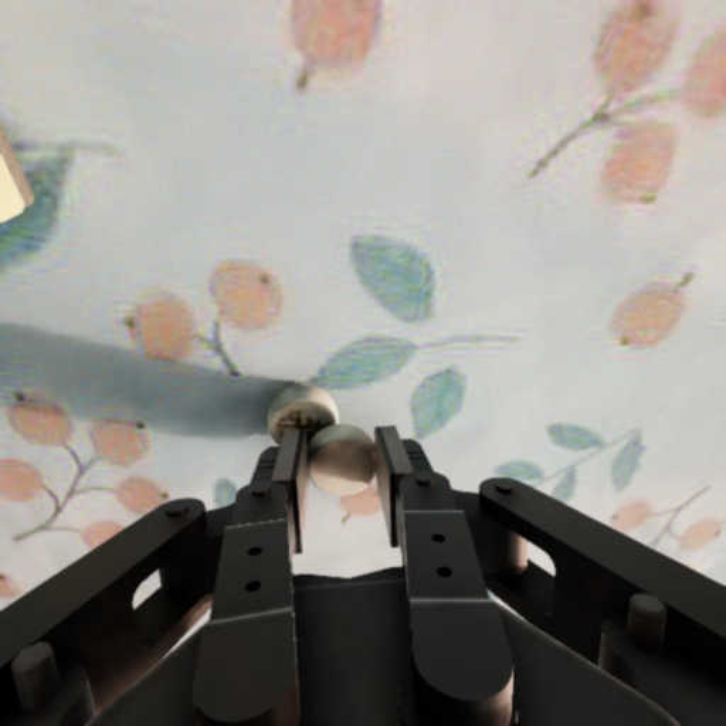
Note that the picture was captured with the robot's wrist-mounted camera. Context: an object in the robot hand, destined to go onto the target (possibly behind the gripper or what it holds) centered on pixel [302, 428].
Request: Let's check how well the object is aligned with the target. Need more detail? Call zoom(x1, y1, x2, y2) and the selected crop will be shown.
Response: zoom(240, 330, 460, 550)
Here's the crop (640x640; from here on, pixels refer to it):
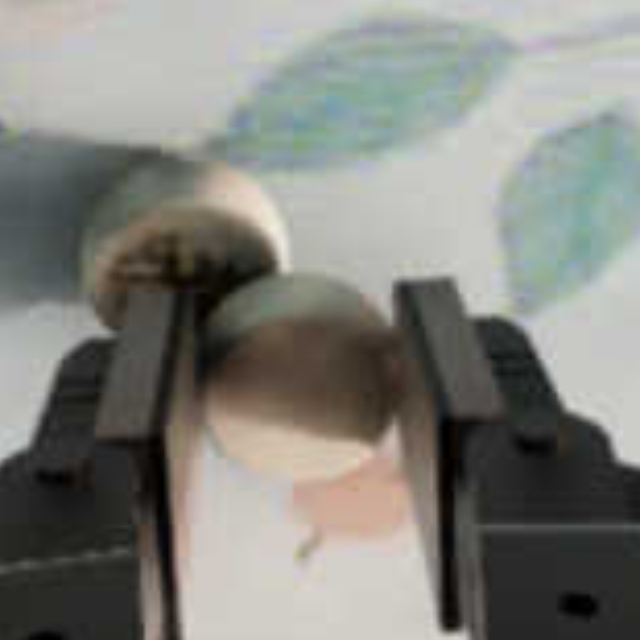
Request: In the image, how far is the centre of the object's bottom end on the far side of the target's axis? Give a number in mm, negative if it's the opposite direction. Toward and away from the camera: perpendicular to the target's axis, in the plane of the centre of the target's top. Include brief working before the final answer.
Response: Leading end at (295, 352), target at (184, 285)
Gap along the axis ≈ 2.1 mm
Pushed straight on, it lands at (295, 340)
Its miss has a component of 55.6 px farther from the camera
Scale that way ≈ 6.48 px/mm
Offset = 55.6 / 6.48 = 8.6 mm
=> 8.6
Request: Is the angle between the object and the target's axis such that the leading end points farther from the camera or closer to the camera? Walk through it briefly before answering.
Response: If it were straight, the object would be seen about 41° from end-on
It's seen about 35° from end-on
Its rear end leans 41 - 35 = 6° closer to the camera, so its leading end points farther from the camera
=> farther
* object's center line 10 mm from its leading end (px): (298, 402)
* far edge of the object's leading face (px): (293, 432)
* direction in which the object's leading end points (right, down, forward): [-0.07, -0.41, 0.91]
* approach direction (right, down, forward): [-0.07, -0.50, 0.86]
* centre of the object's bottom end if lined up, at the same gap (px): (183, 297)
